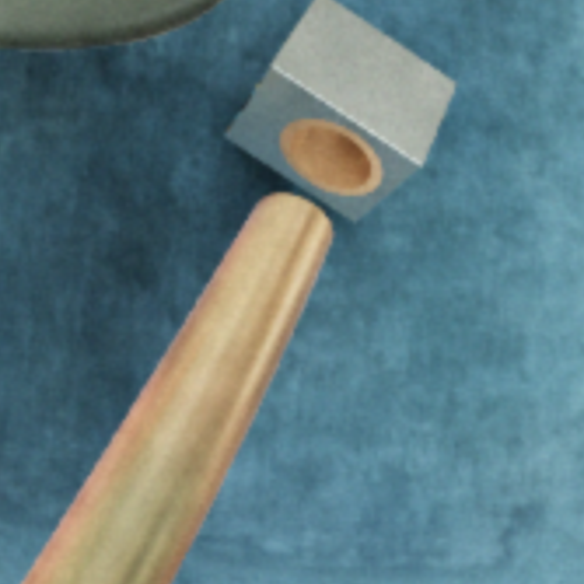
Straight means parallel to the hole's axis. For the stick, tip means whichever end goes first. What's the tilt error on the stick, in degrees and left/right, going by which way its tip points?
1.6° left
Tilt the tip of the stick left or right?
Right
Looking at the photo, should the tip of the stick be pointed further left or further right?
It should be pointed further right.
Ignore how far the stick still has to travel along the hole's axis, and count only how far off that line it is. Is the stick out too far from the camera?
No
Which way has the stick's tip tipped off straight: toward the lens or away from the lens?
Away from the lens, by 11.8°.
